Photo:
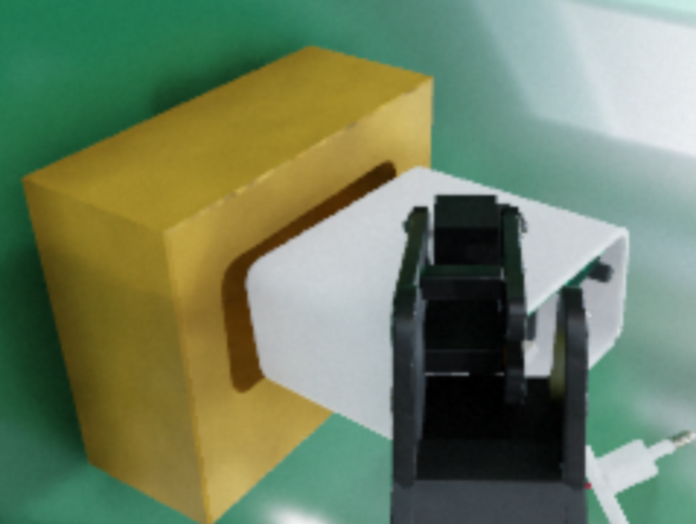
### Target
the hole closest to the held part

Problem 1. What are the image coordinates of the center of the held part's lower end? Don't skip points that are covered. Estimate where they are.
(345, 266)
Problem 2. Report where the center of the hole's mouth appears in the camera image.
(319, 271)
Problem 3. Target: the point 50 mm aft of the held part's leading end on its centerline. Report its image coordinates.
(530, 338)
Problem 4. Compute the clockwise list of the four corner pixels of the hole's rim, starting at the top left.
(218, 269), (396, 153), (395, 271), (233, 402)
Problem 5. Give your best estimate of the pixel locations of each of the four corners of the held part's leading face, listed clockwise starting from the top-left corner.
(239, 266), (422, 159), (427, 266), (260, 384)
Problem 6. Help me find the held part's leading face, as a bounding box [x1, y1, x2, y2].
[239, 159, 427, 384]
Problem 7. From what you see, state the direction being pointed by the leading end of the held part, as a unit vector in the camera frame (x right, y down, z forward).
[-0.79, -0.31, 0.52]
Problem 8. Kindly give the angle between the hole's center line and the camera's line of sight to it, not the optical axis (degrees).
58°
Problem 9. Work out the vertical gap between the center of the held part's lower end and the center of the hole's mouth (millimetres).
4.6 mm
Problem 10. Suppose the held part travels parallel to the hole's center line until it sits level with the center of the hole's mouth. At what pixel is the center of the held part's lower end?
(328, 260)
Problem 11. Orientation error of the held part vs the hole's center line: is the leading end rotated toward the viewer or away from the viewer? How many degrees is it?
away, 7°
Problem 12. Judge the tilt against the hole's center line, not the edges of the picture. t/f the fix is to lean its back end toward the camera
false
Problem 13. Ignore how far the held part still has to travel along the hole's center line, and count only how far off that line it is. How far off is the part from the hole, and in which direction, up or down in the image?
3.0 mm up
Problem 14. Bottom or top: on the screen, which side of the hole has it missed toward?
top
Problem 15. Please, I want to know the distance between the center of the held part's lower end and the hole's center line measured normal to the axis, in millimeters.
3.6 mm
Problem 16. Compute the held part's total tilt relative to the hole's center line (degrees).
7°
